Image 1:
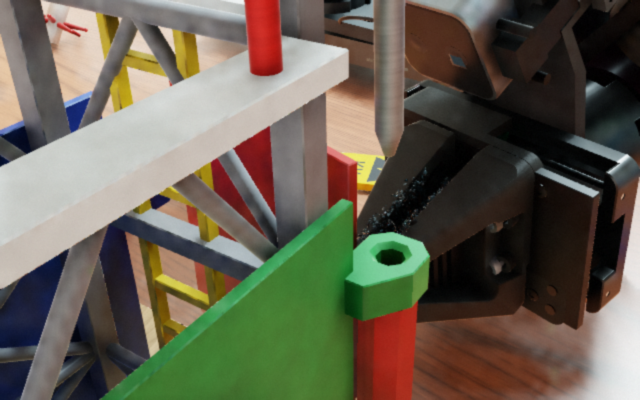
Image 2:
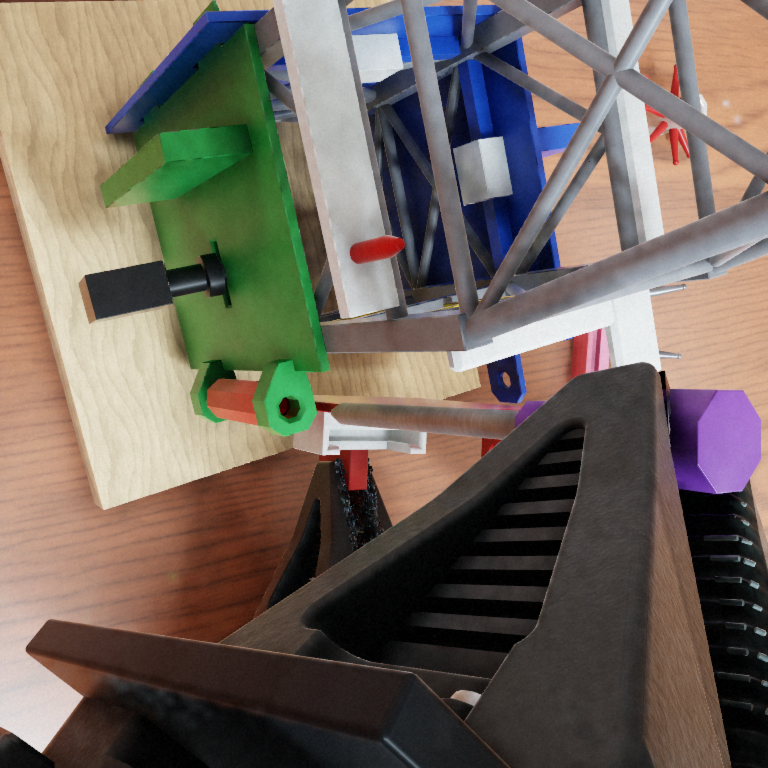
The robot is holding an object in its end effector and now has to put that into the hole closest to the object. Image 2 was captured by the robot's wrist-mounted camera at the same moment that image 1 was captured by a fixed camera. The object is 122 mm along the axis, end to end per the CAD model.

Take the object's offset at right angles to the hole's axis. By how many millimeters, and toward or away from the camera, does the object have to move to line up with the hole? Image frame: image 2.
1.6 mm toward the camera.
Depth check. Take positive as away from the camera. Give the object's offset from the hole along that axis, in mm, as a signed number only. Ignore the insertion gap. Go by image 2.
+1.6
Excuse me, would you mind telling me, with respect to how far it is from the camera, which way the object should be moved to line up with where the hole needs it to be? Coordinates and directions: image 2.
Nearer the camera
